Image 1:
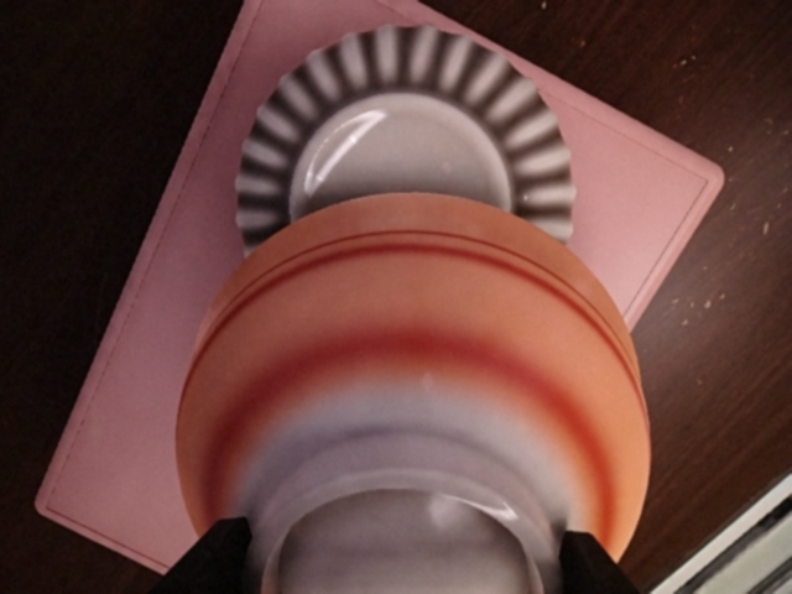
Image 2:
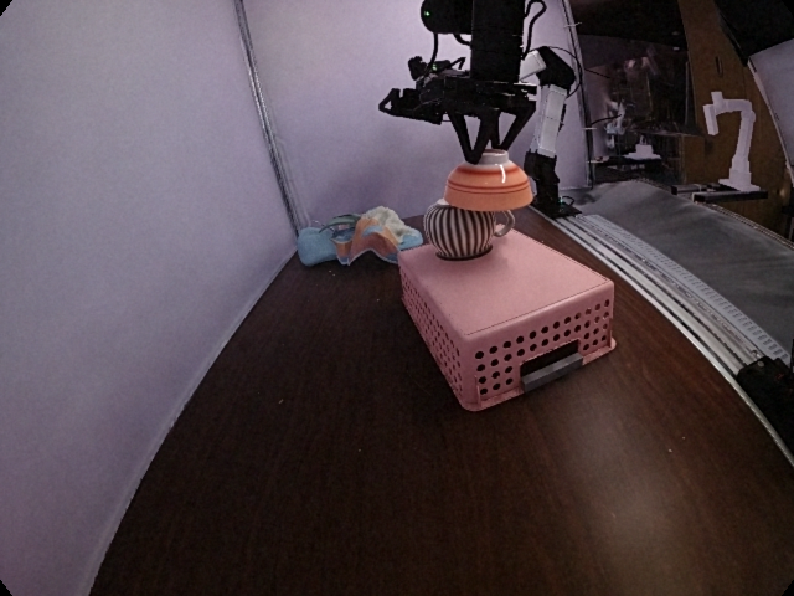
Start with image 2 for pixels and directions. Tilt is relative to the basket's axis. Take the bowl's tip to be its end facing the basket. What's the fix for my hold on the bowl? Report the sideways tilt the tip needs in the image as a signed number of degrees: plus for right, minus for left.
6°

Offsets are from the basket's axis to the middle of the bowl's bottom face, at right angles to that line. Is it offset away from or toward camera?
Away

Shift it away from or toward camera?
Toward

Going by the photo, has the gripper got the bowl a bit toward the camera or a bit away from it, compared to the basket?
A bit away from the camera, 28.8 mm.

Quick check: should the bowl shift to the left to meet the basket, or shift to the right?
It should shift to the left.

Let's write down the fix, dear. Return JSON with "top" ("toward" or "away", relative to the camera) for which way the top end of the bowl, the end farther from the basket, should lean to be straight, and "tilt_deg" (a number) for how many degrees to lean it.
{"top": "away", "tilt_deg": 5}

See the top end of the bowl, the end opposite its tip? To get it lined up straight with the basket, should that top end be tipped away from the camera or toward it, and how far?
Away from the camera, 5 degrees.
